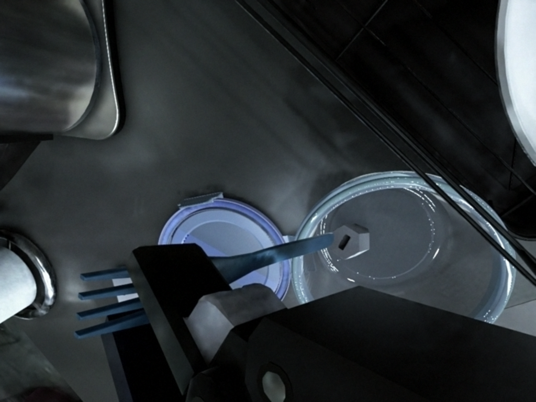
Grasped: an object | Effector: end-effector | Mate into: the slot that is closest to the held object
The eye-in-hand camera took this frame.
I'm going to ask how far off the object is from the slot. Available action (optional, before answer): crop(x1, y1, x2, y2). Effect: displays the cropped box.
crop(270, 190, 370, 290)
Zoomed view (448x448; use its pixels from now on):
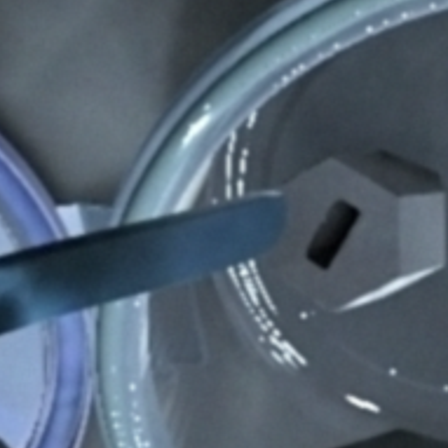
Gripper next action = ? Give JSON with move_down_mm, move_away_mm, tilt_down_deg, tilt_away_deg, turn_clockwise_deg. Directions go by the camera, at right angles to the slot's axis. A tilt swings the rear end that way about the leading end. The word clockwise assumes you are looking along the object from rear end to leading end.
{"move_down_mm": 3.9, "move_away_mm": -0.5, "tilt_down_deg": -3, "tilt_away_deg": -2, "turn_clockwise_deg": 15}
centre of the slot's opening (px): [331, 233]
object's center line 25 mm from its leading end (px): [216, 235]
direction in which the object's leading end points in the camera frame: [0.56, 0.01, 0.83]
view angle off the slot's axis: 18°
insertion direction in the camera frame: [0.53, 0.07, 0.84]
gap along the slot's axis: 24.0 mm
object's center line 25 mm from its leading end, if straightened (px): [221, 223]
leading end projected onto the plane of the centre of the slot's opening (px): [325, 212]
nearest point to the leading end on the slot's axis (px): [286, 241]
